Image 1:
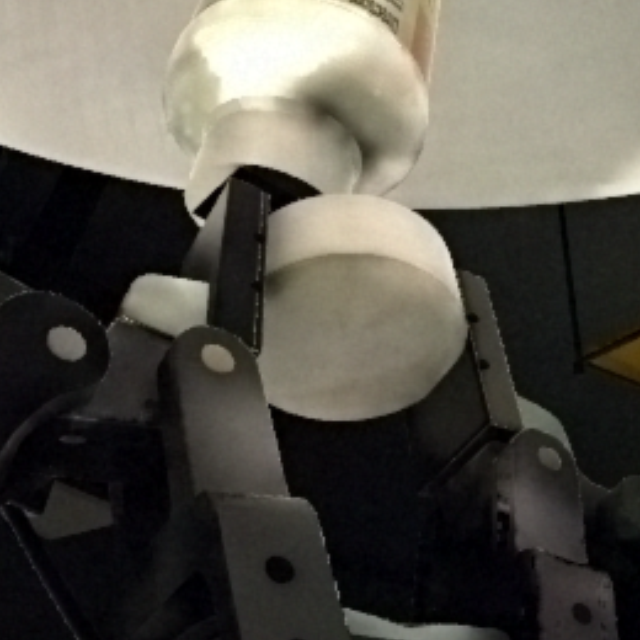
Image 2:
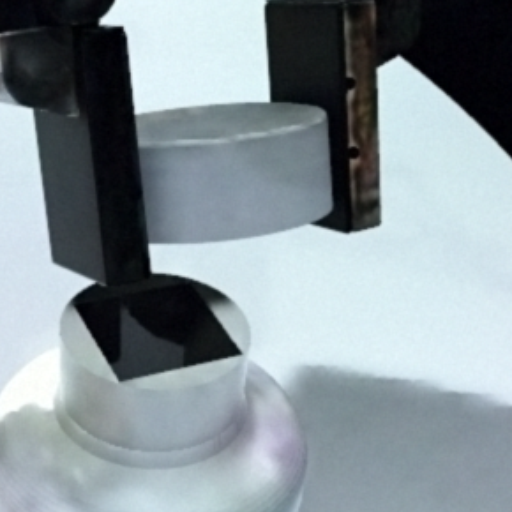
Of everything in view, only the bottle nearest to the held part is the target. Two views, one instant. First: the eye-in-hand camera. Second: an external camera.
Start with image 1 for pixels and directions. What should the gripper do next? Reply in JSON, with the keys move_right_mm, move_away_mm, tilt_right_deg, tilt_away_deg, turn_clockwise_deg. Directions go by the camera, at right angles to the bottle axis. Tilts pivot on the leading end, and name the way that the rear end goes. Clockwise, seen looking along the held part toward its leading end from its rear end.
{"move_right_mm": -16.8, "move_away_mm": 3.7, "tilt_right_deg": -8, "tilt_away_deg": 21, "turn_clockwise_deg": 0}

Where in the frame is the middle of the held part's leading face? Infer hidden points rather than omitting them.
(342, 284)

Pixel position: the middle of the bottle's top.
(262, 216)

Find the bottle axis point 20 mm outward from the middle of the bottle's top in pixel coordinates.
(236, 307)

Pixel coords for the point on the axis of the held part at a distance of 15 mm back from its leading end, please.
(346, 345)

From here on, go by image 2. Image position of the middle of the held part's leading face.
(213, 214)

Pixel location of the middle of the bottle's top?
(156, 327)

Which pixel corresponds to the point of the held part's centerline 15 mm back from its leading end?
(205, 122)

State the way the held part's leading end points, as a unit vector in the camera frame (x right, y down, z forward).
[0.08, 0.94, 0.34]

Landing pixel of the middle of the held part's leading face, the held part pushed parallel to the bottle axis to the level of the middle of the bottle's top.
(207, 277)

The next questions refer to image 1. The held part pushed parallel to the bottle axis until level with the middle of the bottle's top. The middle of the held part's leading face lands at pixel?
(353, 226)

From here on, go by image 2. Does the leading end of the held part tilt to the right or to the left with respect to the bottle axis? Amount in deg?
right, 11 degrees

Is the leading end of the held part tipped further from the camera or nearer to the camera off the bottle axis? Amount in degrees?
nearer, 20 degrees

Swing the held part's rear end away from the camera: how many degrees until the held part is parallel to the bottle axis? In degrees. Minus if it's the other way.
-20
